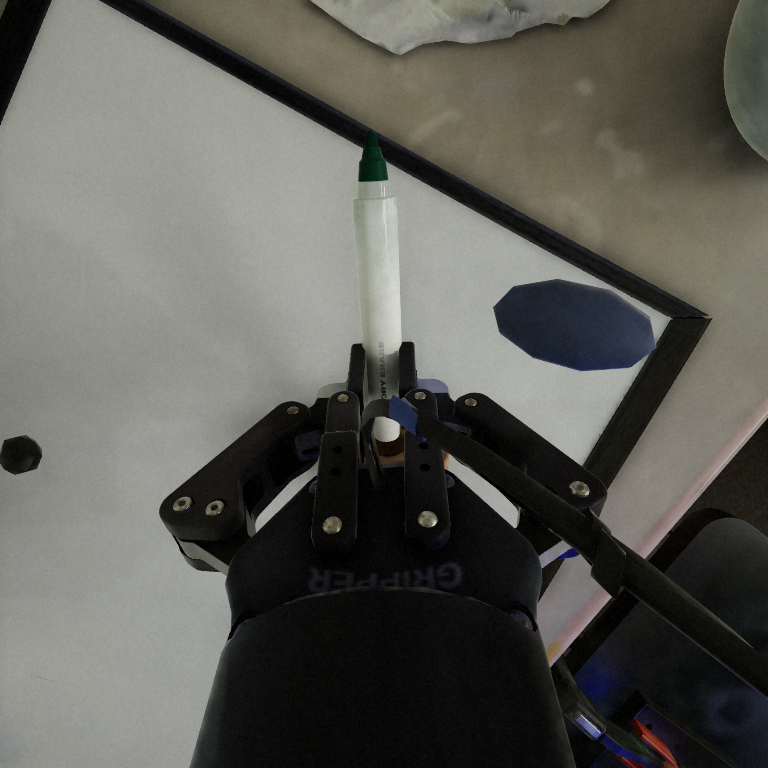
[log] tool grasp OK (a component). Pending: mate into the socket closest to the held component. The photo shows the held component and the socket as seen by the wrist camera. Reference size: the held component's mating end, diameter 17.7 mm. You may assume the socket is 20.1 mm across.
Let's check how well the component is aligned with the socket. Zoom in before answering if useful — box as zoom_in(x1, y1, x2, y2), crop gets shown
zoom_in(310, 320, 480, 490)
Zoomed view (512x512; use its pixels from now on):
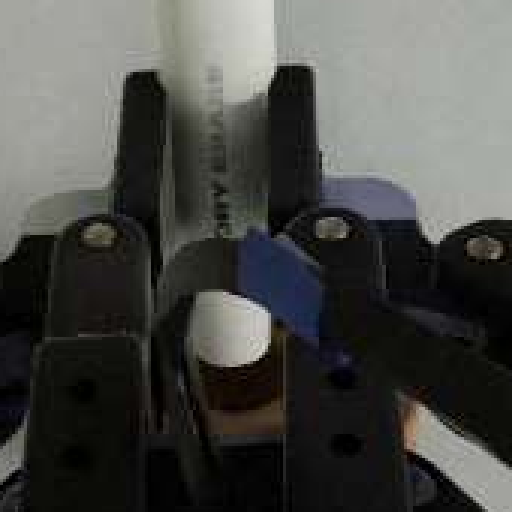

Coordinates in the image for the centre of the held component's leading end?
[230, 346]

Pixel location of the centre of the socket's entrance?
[234, 369]

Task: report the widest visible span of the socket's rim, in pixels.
119 px

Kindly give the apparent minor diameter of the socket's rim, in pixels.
81 px

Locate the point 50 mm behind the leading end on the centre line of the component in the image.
[216, 74]

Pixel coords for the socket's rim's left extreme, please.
[175, 373]

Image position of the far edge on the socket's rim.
[232, 330]

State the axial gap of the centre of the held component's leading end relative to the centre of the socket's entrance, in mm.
2.2 mm

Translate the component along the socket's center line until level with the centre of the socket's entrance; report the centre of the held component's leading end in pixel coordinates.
[231, 356]

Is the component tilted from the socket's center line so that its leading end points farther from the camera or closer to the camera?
closer

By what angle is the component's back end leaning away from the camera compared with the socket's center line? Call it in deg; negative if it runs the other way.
6.1

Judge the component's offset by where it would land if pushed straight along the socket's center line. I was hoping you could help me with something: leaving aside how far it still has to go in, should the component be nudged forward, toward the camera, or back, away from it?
forward
